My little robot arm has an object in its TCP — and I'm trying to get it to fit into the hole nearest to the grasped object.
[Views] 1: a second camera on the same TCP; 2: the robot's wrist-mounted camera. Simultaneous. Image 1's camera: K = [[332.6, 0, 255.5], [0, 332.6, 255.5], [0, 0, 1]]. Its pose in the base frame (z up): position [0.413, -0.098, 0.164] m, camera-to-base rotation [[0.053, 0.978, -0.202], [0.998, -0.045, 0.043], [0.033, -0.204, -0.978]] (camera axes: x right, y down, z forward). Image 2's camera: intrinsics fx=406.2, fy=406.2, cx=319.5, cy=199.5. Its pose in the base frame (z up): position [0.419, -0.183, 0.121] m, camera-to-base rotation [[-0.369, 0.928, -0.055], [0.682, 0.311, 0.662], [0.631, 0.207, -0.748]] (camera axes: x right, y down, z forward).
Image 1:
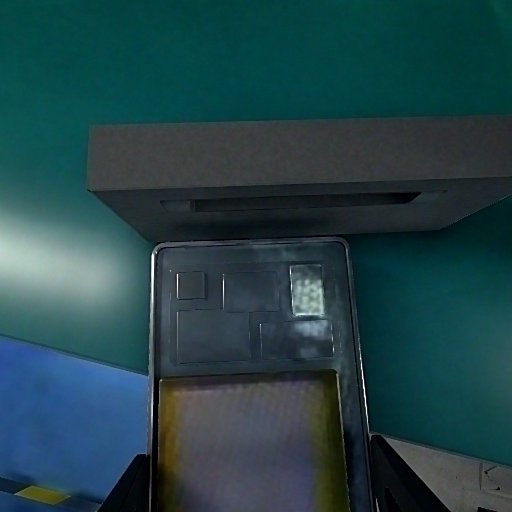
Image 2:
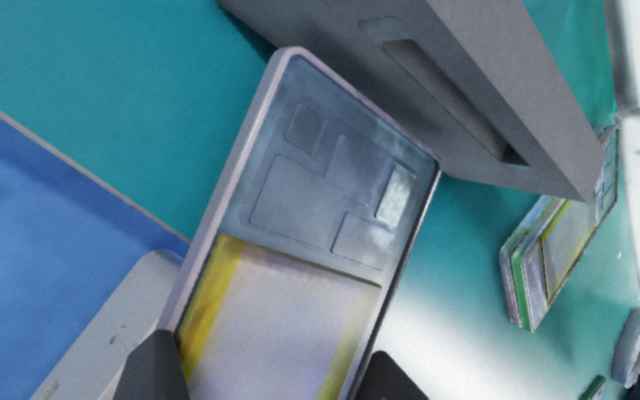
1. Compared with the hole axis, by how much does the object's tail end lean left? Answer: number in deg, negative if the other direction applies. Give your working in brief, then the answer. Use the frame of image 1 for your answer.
Leading end at [251, 240]
50 mm back along its center line: [256, 366]
If it were straight, that would be at [258, 366]
The difference has a component of 1.8 px left
At about 2.59 px/mm, that's 1.8 / 2.59 = 0.7 mm
Its tail end leans asin(0.7 / 50) = 1° that way, so its leading end points right
So: 1

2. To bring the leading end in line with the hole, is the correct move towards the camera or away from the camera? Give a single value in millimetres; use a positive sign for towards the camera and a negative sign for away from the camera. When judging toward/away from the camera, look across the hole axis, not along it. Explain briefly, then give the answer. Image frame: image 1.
Image 1: leading end at [251, 240], hole at [303, 202]
Image 2: leading end at [377, 111], hole at [468, 115]
Let g be the gap along the axis, d the offset away from image 1's camera, and s the offset to the right in image 1
s ≈ -21.2 mm
In image 1 it looks 13.5 mm out along the axis: 0.94 g + 0.34 d + 0.03 s = 13.5
In image 2 it looks -26.7 mm across the axis (right is positive): -0.77 d + 0.64 s = -26.7
Solving: g = 8.9 mm, d = 17.1 mm
So: 17.1
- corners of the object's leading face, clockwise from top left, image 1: [156, 241], [345, 235], [340, 240], [161, 246]
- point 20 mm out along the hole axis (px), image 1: [308, 255]
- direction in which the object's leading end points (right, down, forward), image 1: [-0.04, -0.98, 0.21]
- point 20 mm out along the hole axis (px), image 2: [445, 174]
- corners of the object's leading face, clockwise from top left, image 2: [281, 43], [298, 40], [445, 159], [428, 157]
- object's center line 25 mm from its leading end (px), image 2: [348, 183]
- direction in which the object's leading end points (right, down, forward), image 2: [0.38, -0.92, 0.07]
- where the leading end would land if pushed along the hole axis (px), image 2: [387, 85]
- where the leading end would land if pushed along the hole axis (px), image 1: [250, 220]

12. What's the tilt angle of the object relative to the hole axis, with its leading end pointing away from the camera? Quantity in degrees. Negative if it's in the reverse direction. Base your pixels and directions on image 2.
1
